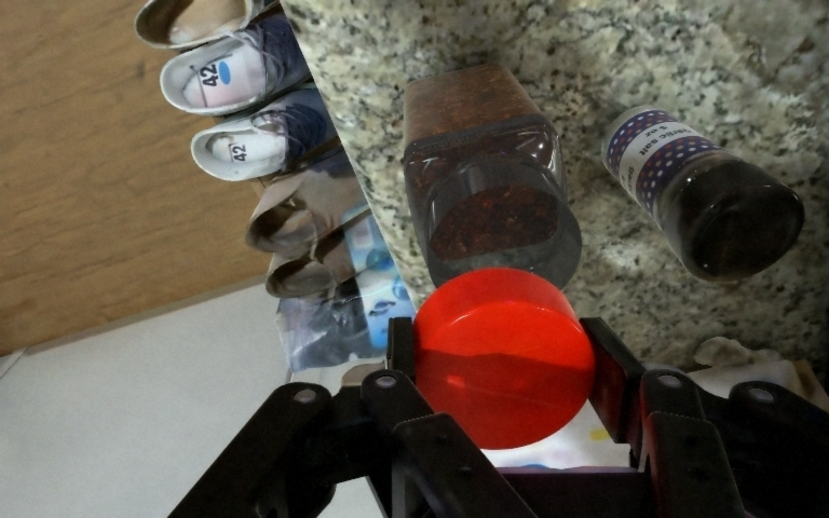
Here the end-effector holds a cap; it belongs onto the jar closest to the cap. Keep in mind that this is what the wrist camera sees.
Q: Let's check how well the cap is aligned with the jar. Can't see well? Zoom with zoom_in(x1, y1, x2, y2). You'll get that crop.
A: zoom_in(260, 68, 710, 518)
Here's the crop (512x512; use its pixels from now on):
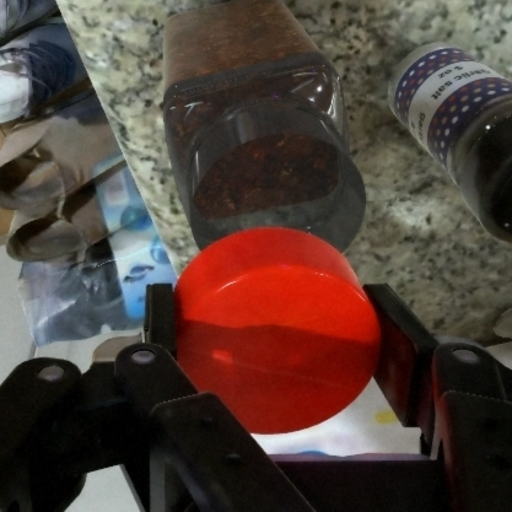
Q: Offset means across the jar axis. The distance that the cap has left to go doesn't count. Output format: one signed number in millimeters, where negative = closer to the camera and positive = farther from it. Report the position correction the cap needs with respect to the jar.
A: -23.8
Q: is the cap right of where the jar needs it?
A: no
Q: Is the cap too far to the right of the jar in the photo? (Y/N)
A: N
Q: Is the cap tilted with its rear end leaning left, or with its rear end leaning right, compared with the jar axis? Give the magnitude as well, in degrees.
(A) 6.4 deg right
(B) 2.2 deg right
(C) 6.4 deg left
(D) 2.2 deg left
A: B
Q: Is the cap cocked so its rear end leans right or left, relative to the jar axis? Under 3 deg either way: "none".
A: none
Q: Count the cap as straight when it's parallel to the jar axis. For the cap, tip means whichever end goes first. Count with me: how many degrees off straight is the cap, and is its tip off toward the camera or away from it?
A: 6.1 degrees, away from the camera.
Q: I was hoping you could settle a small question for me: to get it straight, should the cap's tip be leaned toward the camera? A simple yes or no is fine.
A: Yes
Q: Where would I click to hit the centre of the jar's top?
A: (277, 214)
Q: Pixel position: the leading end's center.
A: (263, 310)
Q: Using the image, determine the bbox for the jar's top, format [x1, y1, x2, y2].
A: [189, 133, 365, 283]
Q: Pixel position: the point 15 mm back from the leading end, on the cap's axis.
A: (272, 342)
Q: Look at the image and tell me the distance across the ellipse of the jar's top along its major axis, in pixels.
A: 179
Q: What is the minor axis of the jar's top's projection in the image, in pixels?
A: 145
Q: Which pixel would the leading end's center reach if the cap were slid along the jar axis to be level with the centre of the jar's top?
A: (258, 285)
